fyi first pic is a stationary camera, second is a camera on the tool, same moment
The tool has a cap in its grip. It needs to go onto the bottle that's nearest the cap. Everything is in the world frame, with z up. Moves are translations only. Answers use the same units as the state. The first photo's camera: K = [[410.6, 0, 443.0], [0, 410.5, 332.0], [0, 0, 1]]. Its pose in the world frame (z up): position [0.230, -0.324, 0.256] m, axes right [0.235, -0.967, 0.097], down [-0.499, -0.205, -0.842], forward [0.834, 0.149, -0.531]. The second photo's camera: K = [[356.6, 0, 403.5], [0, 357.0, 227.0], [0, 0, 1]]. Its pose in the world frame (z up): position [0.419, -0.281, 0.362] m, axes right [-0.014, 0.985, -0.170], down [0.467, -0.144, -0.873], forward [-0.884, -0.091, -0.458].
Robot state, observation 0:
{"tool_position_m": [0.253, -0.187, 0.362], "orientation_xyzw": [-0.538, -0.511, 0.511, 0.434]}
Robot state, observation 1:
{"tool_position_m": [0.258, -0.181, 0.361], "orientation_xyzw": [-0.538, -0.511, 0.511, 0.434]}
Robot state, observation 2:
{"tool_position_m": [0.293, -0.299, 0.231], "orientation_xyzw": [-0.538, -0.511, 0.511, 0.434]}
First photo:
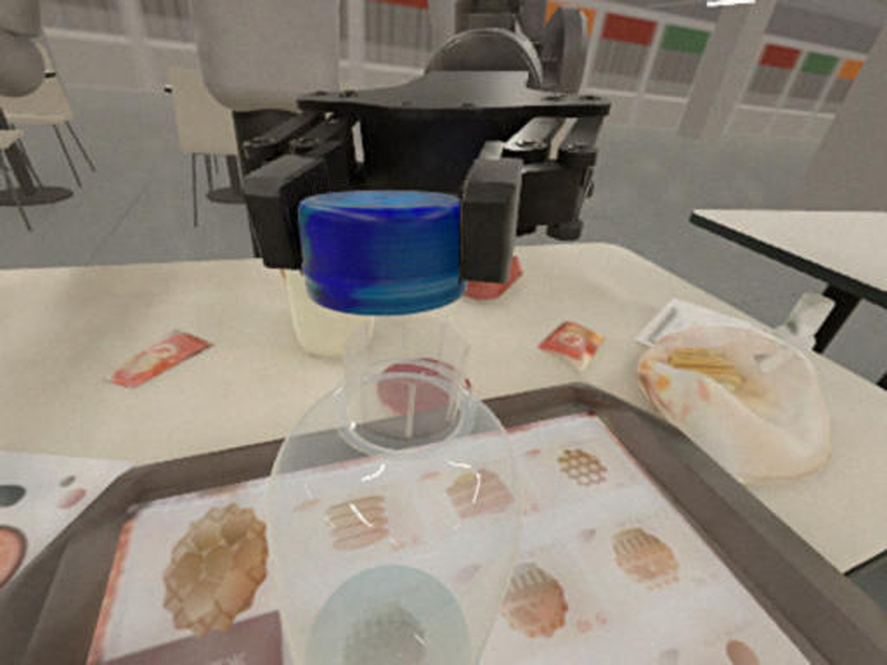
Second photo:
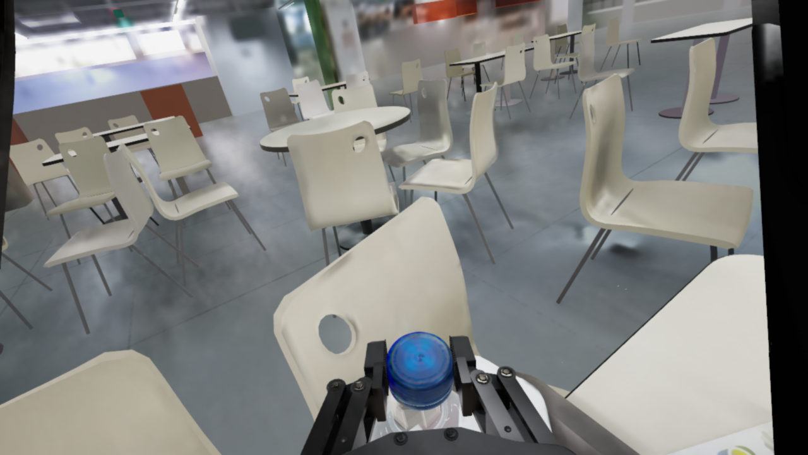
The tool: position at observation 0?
[0.253, -0.187, 0.362]

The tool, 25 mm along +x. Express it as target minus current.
[0.025, 0.000, 0.000]

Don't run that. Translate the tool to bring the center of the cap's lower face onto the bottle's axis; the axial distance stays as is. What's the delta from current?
[-0.003, -0.006, 0.000]

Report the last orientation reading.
[-0.538, -0.511, 0.511, 0.434]
